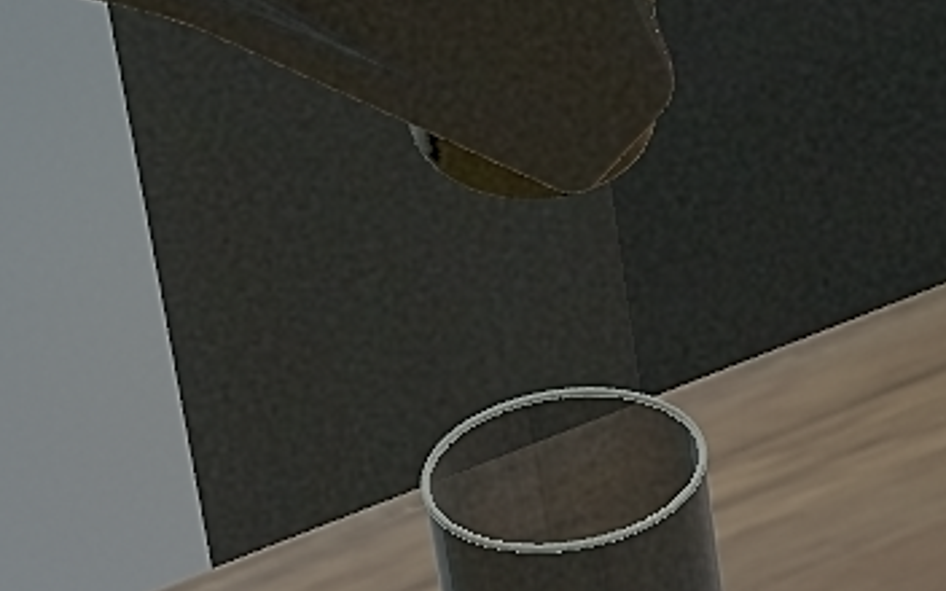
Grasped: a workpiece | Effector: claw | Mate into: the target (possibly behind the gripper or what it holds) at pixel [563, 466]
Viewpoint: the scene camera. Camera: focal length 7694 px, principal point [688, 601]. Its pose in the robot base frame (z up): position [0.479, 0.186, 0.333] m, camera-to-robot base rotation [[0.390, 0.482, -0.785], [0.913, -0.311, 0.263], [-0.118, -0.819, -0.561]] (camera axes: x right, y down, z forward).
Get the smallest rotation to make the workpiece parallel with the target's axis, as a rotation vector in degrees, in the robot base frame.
[1, -14, 0]

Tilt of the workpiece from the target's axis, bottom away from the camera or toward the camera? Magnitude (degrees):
Away, 13°

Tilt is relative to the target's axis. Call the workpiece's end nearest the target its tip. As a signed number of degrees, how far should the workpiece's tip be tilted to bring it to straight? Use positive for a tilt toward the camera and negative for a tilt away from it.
+13°

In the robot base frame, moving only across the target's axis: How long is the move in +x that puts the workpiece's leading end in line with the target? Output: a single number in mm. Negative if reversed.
0.8

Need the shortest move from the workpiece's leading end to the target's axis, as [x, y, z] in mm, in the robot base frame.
[0.8, -1.7, 0.0]

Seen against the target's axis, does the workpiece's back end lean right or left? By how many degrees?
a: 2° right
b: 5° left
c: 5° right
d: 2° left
c

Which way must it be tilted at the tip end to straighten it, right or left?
right

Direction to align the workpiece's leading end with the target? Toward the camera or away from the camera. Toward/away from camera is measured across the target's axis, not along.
Toward
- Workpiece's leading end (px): [532, 118]
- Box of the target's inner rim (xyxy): [429, 391, 698, 543]
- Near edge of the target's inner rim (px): [574, 541]
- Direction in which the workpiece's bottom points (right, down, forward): [0.00, 0.68, 0.73]
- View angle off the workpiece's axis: 47°
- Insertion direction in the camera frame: [0.12, 0.82, 0.56]
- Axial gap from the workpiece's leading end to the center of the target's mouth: 25.8 mm
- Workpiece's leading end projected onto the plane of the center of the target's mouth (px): [582, 452]
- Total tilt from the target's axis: 14°
